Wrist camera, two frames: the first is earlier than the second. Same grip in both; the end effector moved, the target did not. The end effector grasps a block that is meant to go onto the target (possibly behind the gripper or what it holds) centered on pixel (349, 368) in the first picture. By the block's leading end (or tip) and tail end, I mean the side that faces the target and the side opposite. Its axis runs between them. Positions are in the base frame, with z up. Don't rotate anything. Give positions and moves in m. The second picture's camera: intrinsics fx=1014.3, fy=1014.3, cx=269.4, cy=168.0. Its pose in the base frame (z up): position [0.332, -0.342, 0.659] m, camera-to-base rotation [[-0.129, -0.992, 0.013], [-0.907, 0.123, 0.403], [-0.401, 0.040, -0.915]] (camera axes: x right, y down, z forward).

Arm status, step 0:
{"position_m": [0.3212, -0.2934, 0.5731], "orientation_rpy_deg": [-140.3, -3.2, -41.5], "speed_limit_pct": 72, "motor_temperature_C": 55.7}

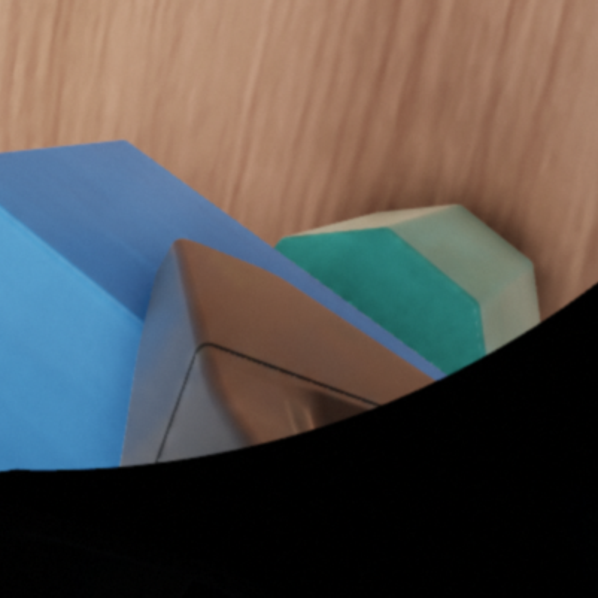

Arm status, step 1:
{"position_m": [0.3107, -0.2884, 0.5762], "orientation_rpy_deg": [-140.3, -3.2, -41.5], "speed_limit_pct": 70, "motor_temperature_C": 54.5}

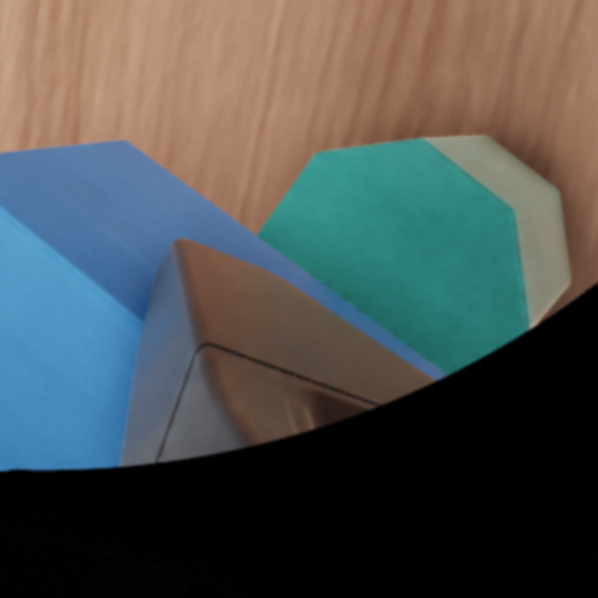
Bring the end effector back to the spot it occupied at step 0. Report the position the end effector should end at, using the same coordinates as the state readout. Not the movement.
[0.3212, -0.2934, 0.5731]
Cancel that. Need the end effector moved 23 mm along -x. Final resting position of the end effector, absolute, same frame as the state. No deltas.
[0.2877, -0.2884, 0.5762]
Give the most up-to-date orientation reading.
[-140.3, -3.2, -41.5]
